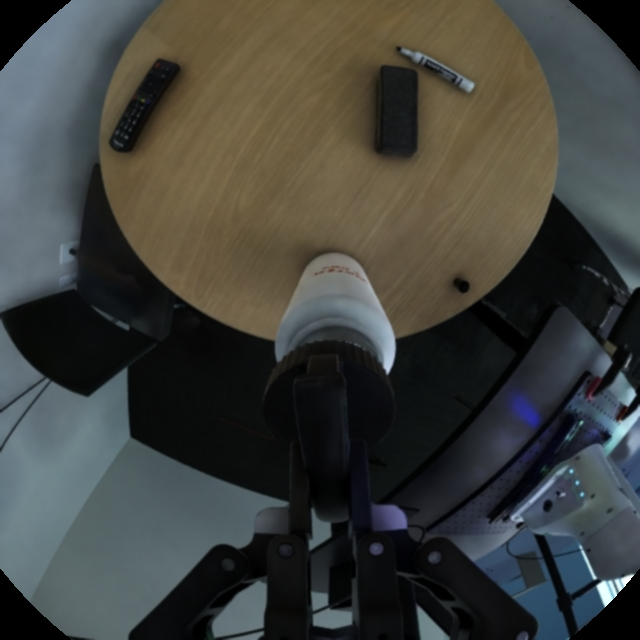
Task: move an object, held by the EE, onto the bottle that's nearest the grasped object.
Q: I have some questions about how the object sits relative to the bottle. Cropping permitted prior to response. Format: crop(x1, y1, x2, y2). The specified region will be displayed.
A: crop(160, 290, 470, 600)
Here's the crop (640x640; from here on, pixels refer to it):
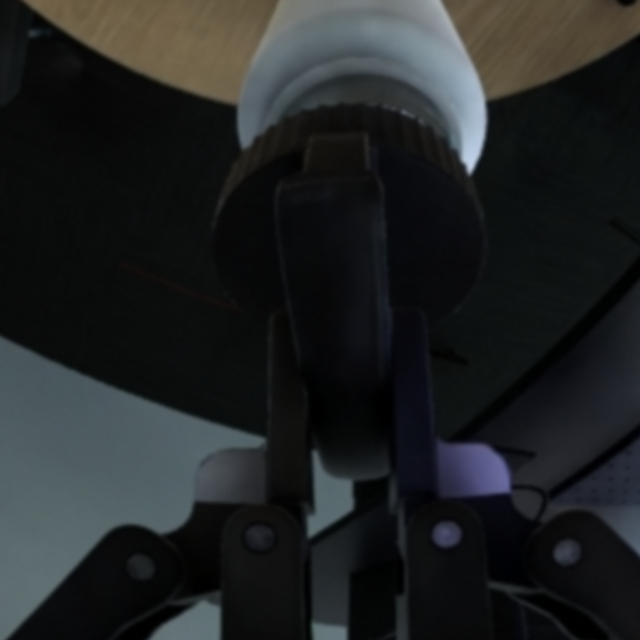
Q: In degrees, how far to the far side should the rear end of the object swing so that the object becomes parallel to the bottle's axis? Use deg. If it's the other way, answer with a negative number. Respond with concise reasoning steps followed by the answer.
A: If it were straight, the object would be seen about 37° from end-on
It's seen about 37° from end-on
Its rear end leans 37 - 37 = 0°
Answer: 0
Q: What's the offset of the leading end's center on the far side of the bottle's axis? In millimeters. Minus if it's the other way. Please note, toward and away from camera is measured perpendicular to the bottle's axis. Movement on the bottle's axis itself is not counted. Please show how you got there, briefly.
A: Leading end at x=349, y=214, bottle at x=363, y=185
Gap along the axis ≈ 19.6 mm
Pushed straight on, it lands at x=350, y=175
Its miss has a component of 9.9 px to the near side
Scale that way ≈ 2.72 px/mm
Offset = 9.9 / 2.72 = 3.6 mm
Answer: -3.6
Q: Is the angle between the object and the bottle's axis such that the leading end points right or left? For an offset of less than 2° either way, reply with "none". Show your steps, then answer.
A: Leading end at x=349, y=214
50 mm back along its center line: x=349, y=355
If it were straight, that would be at x=346, y=357
The difference has a component of 3.4 px right
At about 4.9 px/mm, that's 3.4 / 4.9 = 0.7 mm
Its rear end leans asin(0.7 / 50) = 1° that way, so its leading end points left
Answer: none
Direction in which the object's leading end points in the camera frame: [0.03, -0.36, 0.93]
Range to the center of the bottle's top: 17.7 cm
